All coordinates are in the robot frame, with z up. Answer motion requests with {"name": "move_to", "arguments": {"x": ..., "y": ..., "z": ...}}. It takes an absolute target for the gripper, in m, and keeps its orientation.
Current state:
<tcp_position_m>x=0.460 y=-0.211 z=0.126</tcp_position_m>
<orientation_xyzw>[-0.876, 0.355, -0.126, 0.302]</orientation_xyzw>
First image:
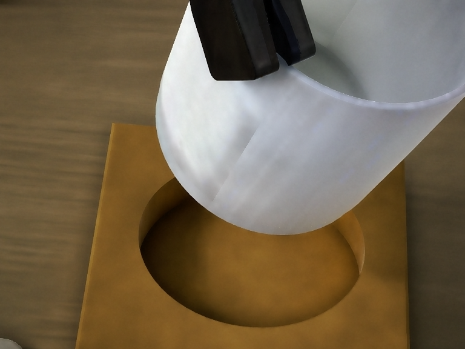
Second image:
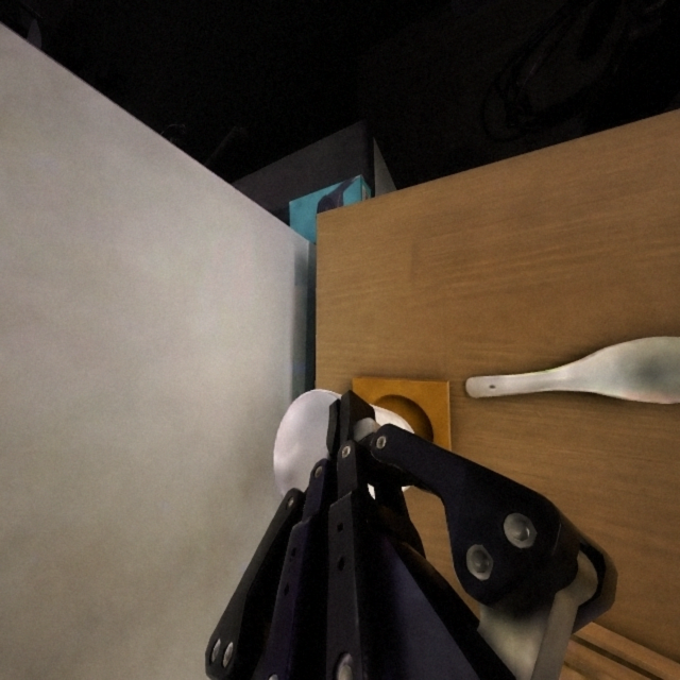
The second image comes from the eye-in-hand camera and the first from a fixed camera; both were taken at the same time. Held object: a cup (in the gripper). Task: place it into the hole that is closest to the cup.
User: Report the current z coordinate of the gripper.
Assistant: 0.126
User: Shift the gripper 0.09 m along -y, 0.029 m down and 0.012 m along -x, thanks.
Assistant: {"name": "move_to", "arguments": {"x": 0.448, "y": -0.301, "z": 0.097}}
